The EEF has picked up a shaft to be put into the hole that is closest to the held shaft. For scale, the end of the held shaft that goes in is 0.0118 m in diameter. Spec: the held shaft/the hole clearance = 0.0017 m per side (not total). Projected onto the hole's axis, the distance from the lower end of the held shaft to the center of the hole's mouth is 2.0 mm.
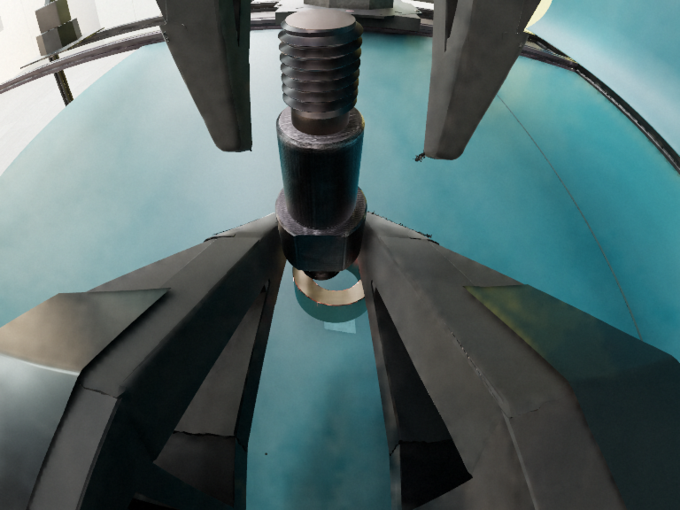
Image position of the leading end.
[321, 264]

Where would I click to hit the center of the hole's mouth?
[335, 268]

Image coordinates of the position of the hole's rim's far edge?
[336, 247]

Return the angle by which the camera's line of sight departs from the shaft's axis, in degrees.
30°

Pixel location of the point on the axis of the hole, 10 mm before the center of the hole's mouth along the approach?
[337, 245]

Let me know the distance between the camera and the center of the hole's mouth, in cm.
9.7 cm

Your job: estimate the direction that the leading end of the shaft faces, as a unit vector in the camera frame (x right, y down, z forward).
[-0.04, 0.52, 0.85]

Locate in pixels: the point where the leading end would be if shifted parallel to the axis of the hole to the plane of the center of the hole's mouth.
[321, 268]

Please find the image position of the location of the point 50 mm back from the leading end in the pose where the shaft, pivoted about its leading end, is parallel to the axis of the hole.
[321, 94]

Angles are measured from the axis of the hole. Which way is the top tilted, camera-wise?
Toward the camera.

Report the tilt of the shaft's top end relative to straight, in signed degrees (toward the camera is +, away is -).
+7°

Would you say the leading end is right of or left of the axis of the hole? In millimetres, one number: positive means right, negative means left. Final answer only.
-4

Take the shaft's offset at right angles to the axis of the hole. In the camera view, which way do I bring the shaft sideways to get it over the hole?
To the right

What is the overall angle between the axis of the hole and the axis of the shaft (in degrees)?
7°
